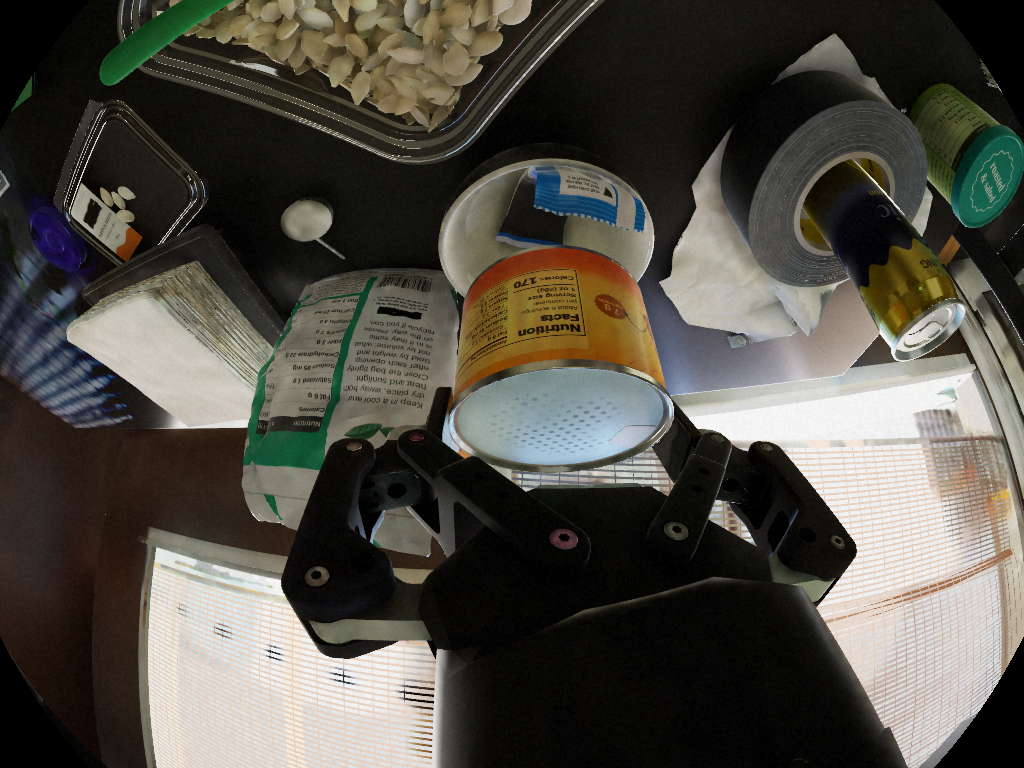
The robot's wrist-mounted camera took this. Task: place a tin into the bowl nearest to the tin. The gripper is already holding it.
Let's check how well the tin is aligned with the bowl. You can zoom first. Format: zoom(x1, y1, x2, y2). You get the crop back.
zoom(370, 150, 790, 570)
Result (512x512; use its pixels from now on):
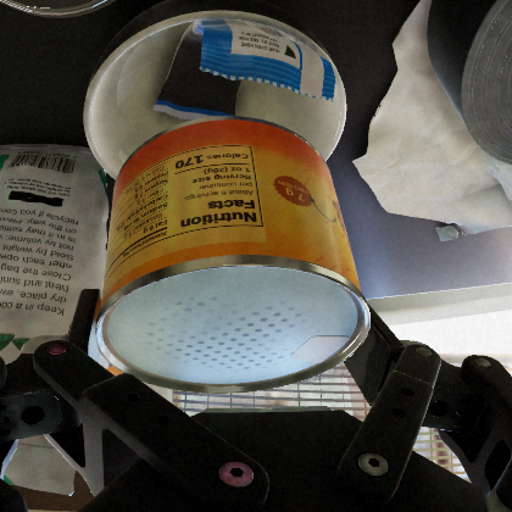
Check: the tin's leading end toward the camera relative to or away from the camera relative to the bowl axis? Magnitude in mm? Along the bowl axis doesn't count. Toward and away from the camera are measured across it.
0 mm
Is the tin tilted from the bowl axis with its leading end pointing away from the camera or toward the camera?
Away
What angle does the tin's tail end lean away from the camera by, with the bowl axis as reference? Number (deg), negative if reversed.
-3.8
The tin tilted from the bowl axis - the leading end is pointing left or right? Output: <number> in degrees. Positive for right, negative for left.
0.9
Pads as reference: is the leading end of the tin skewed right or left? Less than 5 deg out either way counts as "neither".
neither
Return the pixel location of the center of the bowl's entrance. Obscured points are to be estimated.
[217, 129]
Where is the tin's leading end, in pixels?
[223, 204]
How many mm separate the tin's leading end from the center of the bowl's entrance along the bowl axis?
43 mm
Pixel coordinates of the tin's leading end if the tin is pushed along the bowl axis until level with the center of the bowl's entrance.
[215, 129]
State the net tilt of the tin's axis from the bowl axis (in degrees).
3.9 deg
